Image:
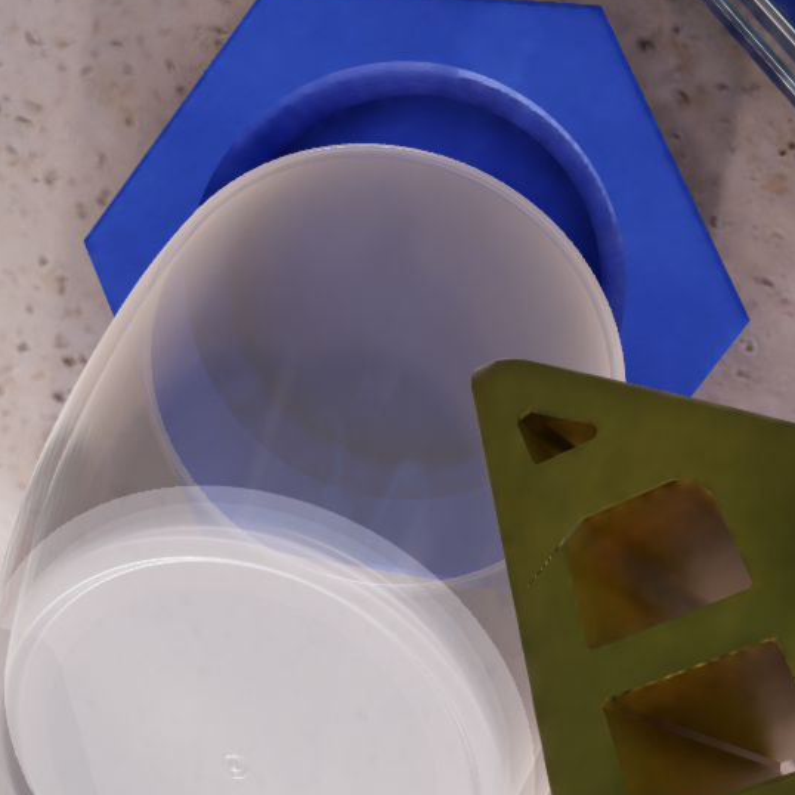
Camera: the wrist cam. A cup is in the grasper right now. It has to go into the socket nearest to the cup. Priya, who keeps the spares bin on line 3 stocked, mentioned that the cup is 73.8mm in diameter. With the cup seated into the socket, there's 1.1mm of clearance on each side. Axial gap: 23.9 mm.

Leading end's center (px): [370, 380]
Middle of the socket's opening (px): [397, 278]
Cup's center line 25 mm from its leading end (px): [342, 459]
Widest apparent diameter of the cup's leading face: 491 px
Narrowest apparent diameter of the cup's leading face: 440 px
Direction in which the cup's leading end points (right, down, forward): [0.23, -0.27, 0.94]
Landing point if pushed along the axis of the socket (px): [384, 366]
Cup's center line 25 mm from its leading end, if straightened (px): [352, 399]
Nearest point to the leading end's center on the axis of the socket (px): [386, 279]

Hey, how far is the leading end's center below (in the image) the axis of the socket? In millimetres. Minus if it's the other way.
15

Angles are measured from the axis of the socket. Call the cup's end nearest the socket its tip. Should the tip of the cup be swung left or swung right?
It should be swung left.

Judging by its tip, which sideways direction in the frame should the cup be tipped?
Left

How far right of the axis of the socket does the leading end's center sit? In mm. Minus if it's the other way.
-2

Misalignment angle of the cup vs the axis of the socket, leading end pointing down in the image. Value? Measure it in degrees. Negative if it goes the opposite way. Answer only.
-18.6

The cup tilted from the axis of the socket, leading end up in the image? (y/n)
Yes
